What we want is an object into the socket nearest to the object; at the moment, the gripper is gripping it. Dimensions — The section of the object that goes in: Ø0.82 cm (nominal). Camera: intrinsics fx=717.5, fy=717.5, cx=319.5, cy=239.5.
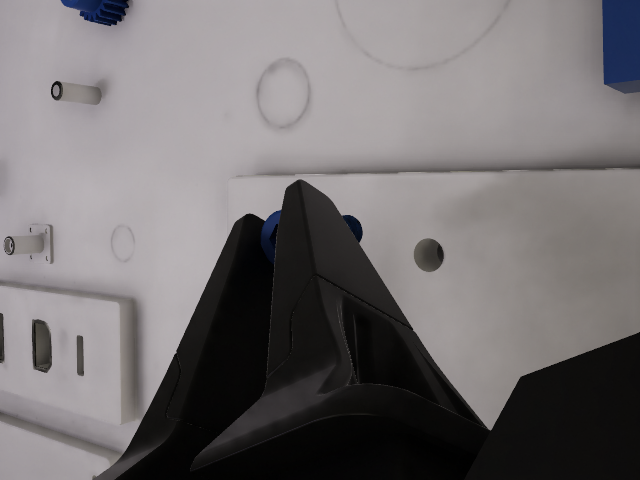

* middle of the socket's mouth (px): [428, 255]
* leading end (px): [348, 231]
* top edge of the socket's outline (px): [426, 238]
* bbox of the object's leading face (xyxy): [334, 214, 363, 247]
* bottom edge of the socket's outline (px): [429, 271]
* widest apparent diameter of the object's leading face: 33 px
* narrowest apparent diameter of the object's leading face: 29 px
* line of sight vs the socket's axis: 28.2°
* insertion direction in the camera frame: [0.59, -0.05, 0.80]
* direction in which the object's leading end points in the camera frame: [0.53, -0.07, 0.84]
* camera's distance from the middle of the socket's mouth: 19.8 cm
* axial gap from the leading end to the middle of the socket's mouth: 28.5 mm
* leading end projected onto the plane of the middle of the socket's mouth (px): [406, 227]
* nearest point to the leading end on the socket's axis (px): [372, 262]

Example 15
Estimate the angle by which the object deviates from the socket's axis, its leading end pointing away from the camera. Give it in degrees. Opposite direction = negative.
4.3

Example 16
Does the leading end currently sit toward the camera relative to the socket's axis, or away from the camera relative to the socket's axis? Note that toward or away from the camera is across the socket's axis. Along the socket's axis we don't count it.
away

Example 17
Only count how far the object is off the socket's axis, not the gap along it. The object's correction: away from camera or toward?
Toward the camera.
